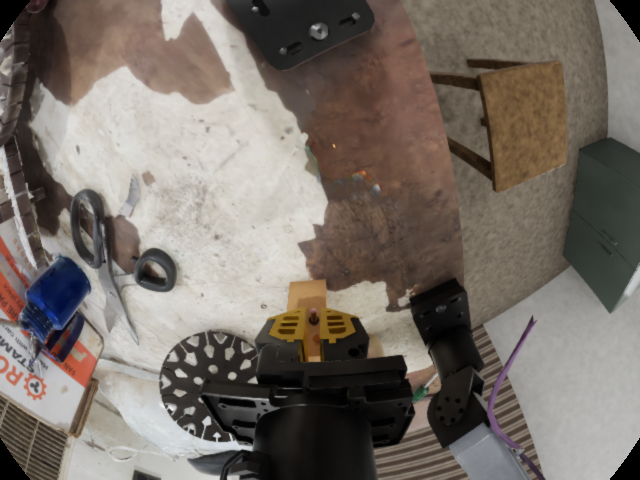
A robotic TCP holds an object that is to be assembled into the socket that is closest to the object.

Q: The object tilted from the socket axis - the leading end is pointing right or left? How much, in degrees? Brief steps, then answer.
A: Leading end at (314, 321)
10 mm back along its center line: (313, 315)
If it were straight, that would be at (312, 313)
The difference has a component of 0.6 px right
At about 1.32 px/mm, that's 0.6 / 1.32 = 0.5 mm
Its back end leans asin(0.5 / 10) = 3° that way, so its leading end points left
So: left, 3°
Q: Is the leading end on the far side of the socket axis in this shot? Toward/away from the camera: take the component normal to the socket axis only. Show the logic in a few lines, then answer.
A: Leading end at (314, 321), socket at (317, 338)
Gap along the axis ≈ 22.2 mm
Pushed straight in, it lands at (317, 336)
Its miss has a component of 2.6 px away from the camera
Scale that way ≈ 0.97 px/mm
Offset = 2.6 / 0.97 = 2.7 mm
So: yes
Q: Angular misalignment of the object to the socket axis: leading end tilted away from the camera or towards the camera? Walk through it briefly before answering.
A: If it were straight, the object would be seen about 37° from end-on
It's seen about 26° from end-on
Its back end leans 37 - 26 = 11° towards the camera, so its leading end points away from the camera
So: away
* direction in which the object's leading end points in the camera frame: [0.02, 0.69, 0.72]
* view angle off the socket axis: 33°
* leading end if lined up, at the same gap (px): (314, 324)
